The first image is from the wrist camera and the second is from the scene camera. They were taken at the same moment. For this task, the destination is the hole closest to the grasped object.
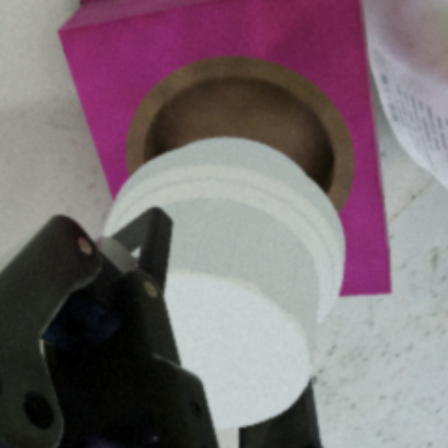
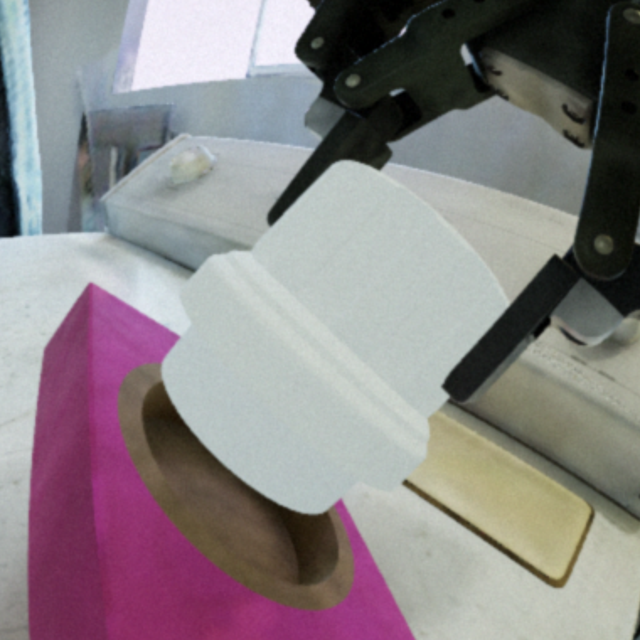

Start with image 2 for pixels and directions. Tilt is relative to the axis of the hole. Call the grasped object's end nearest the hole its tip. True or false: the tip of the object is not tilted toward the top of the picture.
True
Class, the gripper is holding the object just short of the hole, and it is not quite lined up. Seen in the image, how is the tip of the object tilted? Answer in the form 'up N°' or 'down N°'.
down 2°
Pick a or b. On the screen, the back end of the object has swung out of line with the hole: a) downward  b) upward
b
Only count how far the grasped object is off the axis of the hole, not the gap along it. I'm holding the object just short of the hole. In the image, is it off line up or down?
up
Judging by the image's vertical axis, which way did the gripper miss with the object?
Up
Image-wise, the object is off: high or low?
High
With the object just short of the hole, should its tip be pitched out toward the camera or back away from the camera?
Back away from the camera
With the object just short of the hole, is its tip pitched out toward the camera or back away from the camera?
Out toward the camera
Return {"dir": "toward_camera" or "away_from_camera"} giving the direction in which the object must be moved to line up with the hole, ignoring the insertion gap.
{"dir": "toward_camera"}
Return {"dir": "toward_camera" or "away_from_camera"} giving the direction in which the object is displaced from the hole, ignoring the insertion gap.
{"dir": "away_from_camera"}
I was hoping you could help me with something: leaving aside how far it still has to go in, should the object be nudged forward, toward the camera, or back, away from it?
forward
